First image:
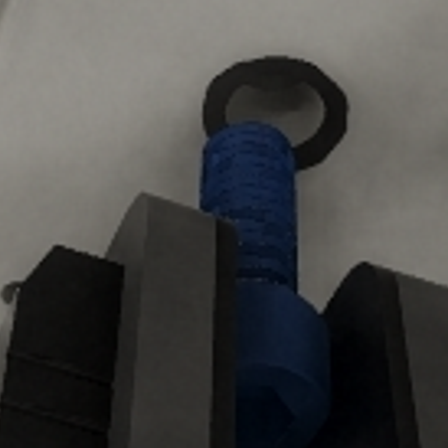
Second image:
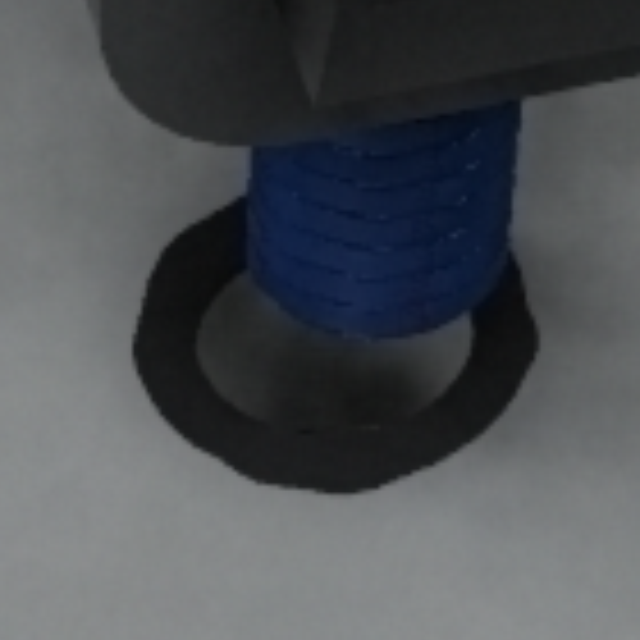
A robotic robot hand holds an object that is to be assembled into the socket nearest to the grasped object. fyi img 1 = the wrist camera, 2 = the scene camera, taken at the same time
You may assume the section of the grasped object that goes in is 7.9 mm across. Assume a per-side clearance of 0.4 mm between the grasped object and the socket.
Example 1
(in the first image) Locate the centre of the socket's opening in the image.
(275, 116)
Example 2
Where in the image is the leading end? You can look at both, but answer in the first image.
(248, 157)
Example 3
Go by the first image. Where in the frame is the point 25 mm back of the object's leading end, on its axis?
(246, 388)
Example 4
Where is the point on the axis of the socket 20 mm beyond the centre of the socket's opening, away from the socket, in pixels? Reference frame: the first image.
(282, 270)
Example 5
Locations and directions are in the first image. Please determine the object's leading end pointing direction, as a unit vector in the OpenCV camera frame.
[-0.01, -0.68, 0.74]
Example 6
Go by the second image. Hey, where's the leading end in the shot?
(377, 248)
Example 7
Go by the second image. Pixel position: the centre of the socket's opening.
(333, 326)
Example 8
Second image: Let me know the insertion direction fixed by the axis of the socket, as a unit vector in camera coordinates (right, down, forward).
[0.00, 0.72, 0.69]
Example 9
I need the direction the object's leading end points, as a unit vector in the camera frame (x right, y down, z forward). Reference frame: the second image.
[-0.08, 0.74, 0.67]
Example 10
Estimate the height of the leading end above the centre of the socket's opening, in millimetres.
6 mm
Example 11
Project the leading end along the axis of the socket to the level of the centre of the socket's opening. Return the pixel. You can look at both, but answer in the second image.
(381, 372)
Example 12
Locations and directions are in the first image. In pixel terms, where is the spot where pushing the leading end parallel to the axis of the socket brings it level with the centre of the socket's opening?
(247, 116)
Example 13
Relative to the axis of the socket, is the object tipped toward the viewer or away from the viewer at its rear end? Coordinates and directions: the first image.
Away
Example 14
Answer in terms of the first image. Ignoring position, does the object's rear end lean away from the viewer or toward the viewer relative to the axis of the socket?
Away
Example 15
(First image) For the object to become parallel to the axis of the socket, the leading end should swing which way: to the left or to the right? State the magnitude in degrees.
Left, 1.2°
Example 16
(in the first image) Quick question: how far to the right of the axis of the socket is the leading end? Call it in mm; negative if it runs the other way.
-2
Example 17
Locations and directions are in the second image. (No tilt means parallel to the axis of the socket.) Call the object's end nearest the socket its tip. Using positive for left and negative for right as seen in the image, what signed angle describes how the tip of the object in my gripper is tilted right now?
4.2°
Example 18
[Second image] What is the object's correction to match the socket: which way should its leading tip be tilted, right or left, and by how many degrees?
Right, 4.2 degrees
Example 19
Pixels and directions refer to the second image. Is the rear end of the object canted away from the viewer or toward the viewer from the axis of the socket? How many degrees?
Away, 1.8°
